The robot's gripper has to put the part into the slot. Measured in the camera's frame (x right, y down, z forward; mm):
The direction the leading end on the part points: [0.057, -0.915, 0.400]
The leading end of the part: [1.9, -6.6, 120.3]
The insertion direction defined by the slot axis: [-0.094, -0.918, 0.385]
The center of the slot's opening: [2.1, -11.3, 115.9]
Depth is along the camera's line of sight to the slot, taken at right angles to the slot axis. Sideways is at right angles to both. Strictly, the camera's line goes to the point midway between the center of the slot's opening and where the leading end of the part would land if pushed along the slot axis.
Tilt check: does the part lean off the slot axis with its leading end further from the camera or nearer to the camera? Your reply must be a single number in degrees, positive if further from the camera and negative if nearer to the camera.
+1

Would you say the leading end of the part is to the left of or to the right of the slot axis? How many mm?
Left, 0.9 mm

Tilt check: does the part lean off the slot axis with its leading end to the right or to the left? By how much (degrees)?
Right, 9°

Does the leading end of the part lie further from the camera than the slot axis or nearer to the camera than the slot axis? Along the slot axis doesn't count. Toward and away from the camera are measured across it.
Further
